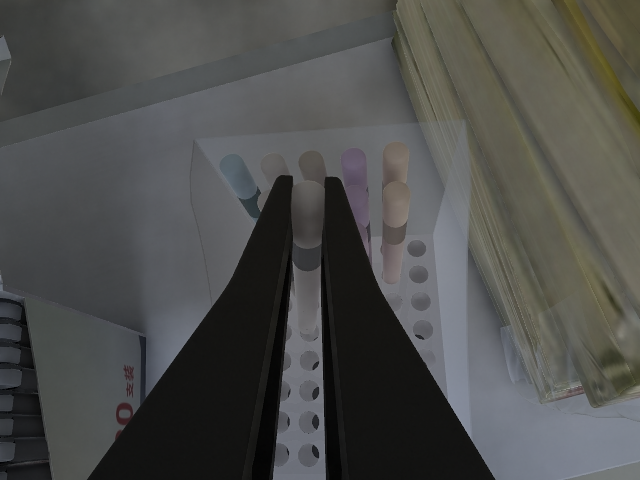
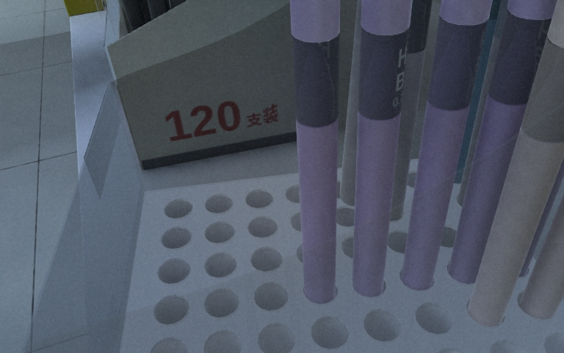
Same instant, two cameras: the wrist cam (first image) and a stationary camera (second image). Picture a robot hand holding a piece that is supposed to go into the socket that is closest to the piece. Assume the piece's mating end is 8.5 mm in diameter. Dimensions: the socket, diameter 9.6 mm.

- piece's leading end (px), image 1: (306, 325)
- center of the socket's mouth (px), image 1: (309, 331)
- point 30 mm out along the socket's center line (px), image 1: (299, 319)
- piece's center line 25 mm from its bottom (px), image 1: (307, 314)
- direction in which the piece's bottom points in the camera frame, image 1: [-0.03, 0.37, 0.93]
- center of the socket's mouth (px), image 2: (347, 215)
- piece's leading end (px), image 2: (353, 197)
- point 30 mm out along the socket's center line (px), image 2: (350, 139)
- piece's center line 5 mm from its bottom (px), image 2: (354, 187)
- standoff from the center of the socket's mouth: 0.007 m
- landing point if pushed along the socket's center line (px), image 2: (352, 214)
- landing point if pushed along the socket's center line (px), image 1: (309, 328)
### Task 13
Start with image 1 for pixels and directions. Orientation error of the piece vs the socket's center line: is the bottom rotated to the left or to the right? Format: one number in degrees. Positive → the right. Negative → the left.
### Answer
-9
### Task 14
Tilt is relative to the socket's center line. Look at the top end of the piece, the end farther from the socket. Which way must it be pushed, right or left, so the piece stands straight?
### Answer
Left
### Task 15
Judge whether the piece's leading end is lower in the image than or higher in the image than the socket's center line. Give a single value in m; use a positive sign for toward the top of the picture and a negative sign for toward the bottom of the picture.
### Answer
+0.002
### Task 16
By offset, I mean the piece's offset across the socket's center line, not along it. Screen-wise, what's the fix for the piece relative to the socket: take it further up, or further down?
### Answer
Take it further down on the screen.
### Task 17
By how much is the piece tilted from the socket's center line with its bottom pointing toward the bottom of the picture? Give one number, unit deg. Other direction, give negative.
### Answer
+1
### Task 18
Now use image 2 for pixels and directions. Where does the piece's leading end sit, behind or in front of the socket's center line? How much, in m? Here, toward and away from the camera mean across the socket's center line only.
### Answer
0.001 m behind
